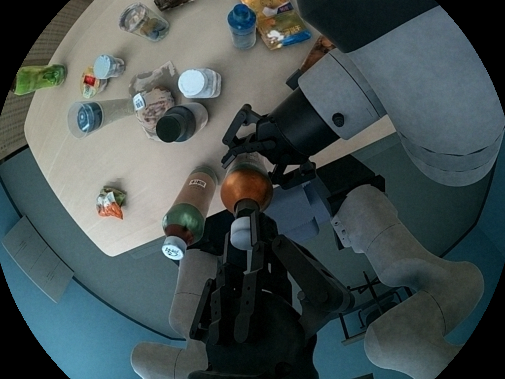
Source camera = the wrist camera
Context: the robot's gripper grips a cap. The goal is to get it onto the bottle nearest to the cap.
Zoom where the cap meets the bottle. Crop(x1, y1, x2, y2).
crop(200, 160, 300, 260)
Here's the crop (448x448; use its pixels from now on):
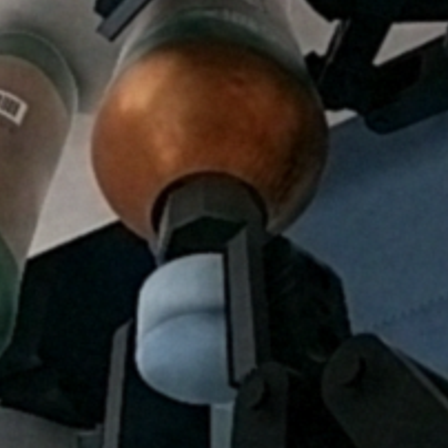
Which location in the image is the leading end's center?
[209, 300]
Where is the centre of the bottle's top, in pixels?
[210, 253]
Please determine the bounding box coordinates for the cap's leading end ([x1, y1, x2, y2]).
[139, 251, 280, 344]
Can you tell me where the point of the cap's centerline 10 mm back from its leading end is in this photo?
[210, 337]
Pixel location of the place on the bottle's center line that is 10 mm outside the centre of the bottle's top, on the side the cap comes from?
[210, 282]
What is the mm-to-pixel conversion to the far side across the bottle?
3.4
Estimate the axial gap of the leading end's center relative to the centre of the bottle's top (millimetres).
16
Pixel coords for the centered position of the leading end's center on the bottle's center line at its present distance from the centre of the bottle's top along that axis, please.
[210, 301]
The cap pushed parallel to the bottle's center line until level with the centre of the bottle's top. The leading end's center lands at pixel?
[209, 253]
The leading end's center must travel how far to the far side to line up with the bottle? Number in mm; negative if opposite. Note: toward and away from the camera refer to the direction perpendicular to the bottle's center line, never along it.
0
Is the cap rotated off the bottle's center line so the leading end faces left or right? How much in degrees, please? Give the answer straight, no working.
2 degrees left
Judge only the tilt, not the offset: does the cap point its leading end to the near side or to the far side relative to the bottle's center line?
near side
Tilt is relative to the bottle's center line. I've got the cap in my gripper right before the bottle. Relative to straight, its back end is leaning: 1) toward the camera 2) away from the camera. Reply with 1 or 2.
2
